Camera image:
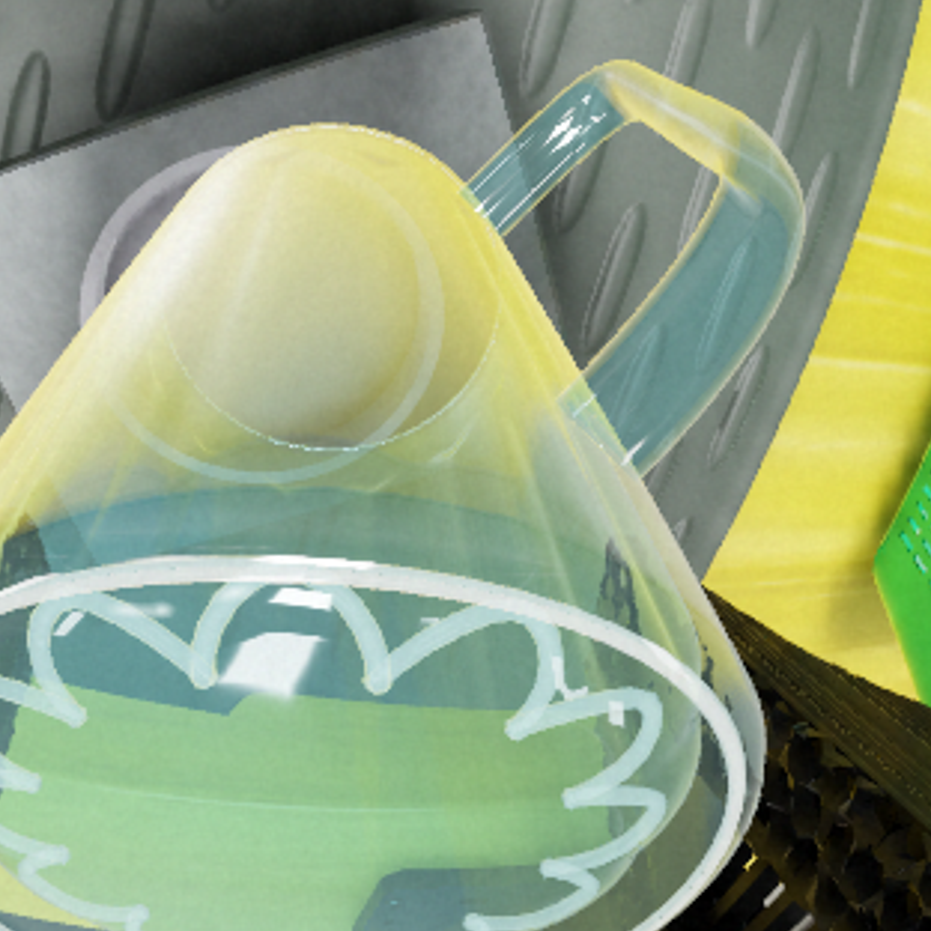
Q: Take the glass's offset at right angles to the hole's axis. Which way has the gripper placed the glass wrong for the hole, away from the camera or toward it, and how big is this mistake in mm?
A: Toward the camera, 8 mm.

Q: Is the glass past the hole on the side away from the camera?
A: No

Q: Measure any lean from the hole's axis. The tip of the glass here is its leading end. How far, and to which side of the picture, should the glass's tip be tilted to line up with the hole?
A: 6° to the left

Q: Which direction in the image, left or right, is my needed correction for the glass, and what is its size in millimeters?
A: Left, 16 mm
